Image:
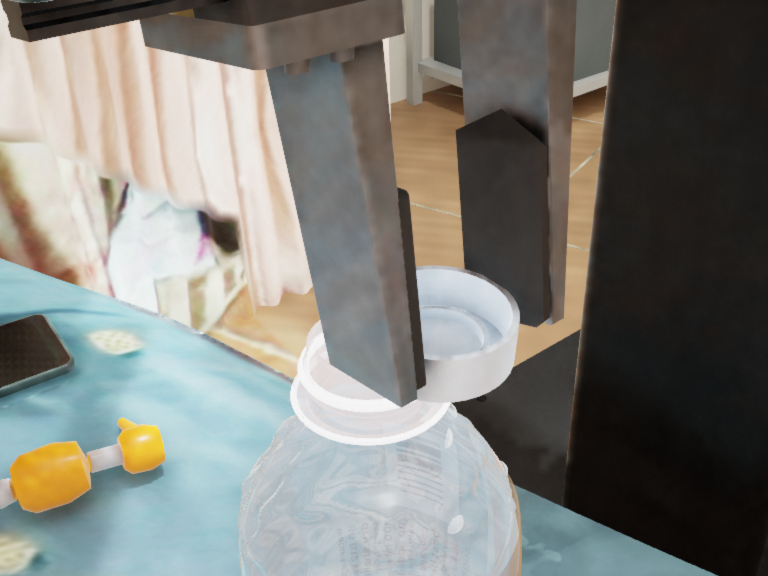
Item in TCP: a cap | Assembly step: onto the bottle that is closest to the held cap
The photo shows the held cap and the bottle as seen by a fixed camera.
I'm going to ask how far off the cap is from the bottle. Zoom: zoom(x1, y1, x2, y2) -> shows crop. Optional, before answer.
zoom(220, 106, 690, 576)
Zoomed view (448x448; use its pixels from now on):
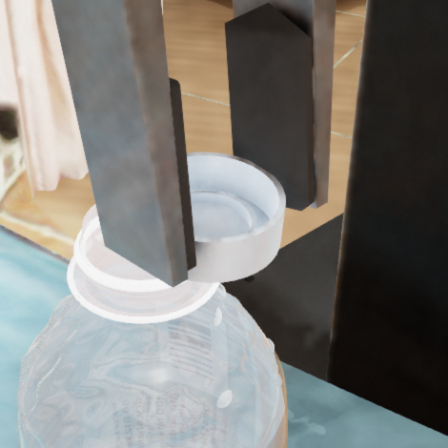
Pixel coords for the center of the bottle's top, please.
[142, 222]
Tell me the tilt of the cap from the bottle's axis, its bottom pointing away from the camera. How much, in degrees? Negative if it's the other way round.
3
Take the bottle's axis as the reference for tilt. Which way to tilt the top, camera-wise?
Away from the camera.
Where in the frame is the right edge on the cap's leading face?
[279, 237]
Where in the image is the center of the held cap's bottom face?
[206, 236]
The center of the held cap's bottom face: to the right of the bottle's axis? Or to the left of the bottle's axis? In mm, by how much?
Right, 15.3 mm
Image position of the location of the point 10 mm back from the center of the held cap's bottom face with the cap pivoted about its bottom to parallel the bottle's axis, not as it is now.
[206, 200]
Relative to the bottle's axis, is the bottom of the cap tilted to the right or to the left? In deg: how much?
Left, 3°
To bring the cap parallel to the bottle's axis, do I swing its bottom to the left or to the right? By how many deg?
Right, 3°
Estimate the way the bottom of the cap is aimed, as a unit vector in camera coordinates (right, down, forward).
[-0.02, 0.82, 0.57]
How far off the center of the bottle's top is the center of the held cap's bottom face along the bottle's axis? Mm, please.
5.3 mm
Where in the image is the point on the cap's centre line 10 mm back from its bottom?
[208, 201]
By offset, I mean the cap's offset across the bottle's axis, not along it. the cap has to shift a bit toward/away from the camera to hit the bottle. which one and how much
away, 13.4 mm
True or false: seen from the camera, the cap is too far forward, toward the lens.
True
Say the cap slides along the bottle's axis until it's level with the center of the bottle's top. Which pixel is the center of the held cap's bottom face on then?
[206, 254]
